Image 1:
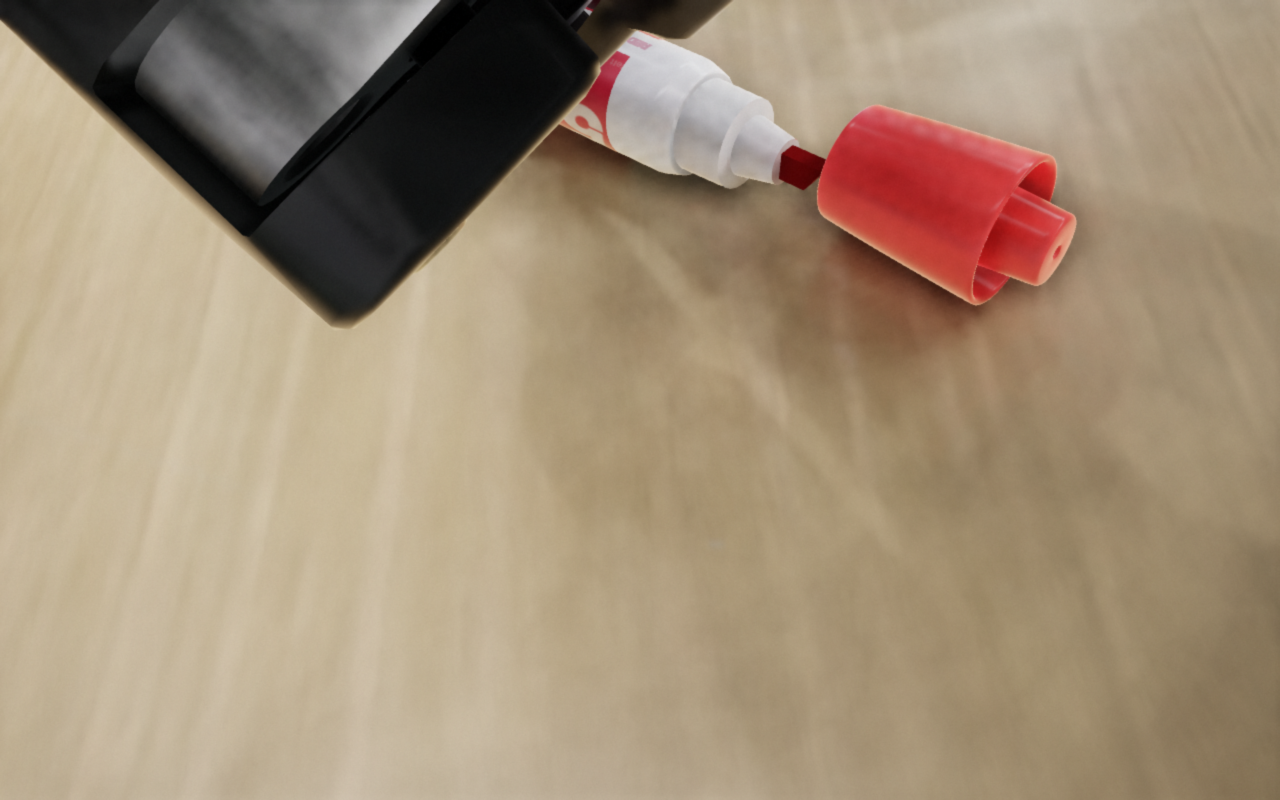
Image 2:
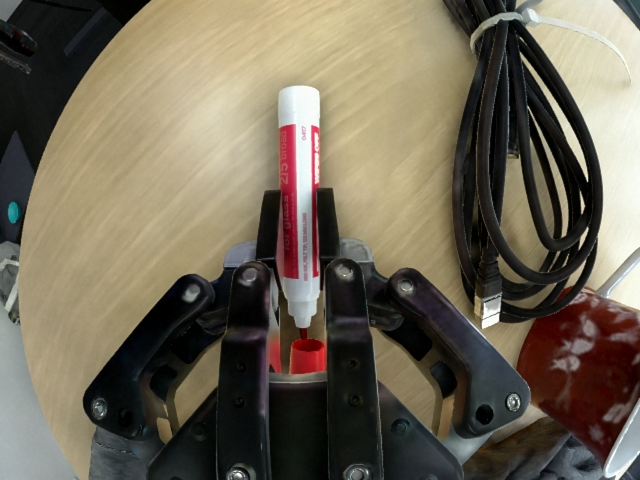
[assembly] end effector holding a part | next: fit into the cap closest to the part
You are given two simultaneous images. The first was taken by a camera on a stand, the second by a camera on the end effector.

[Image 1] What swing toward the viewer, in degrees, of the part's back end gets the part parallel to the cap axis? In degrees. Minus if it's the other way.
-1
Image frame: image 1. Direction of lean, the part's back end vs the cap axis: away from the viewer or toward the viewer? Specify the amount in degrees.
toward, 1 degree
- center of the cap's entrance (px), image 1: (853, 162)
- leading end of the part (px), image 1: (827, 175)
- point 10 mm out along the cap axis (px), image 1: (789, 134)
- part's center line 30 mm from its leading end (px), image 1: (650, 96)
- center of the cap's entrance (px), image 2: (307, 345)
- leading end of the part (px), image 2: (303, 338)
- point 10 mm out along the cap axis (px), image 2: (307, 325)
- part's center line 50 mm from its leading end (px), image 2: (300, 232)
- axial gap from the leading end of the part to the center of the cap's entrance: 2.7 mm
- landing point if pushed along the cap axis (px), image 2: (303, 343)
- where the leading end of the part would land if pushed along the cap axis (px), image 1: (844, 183)
